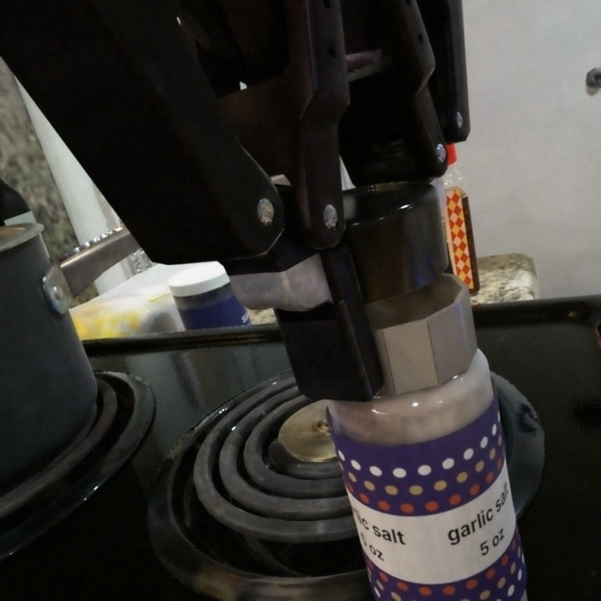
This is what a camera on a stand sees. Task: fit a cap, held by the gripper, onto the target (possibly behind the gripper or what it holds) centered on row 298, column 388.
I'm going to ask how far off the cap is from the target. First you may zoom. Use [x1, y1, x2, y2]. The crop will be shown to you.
[251, 130, 601, 480]
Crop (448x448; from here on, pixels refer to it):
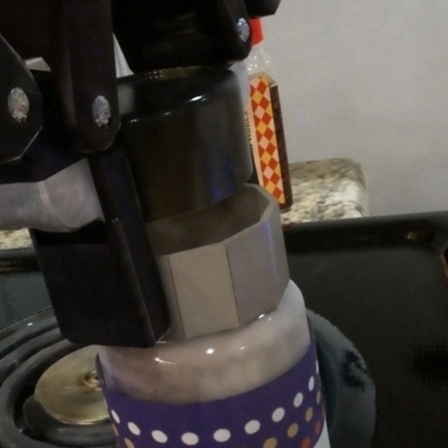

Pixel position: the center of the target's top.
(175, 215)

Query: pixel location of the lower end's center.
(142, 190)

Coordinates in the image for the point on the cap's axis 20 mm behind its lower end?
(123, 97)

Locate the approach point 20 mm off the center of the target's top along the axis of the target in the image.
(156, 119)

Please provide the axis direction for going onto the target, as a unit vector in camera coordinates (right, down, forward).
[0.24, 0.91, 0.33]

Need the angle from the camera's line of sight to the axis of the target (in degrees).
69°

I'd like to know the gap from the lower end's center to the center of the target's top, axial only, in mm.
4.5 mm

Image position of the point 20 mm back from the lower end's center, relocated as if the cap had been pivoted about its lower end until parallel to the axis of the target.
(122, 97)

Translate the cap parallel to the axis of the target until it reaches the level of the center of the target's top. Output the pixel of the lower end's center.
(147, 210)

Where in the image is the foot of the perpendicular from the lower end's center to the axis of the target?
(171, 195)

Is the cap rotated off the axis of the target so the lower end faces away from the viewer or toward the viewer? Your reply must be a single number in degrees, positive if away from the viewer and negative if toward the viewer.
1

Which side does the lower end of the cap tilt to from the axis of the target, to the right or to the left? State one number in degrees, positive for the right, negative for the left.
-1

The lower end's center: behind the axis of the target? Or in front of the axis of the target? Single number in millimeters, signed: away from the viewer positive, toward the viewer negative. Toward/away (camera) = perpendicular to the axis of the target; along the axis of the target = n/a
6.4

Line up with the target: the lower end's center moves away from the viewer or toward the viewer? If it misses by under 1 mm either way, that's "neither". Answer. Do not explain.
toward

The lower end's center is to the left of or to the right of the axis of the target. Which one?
left

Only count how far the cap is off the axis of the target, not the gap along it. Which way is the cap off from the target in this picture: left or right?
left
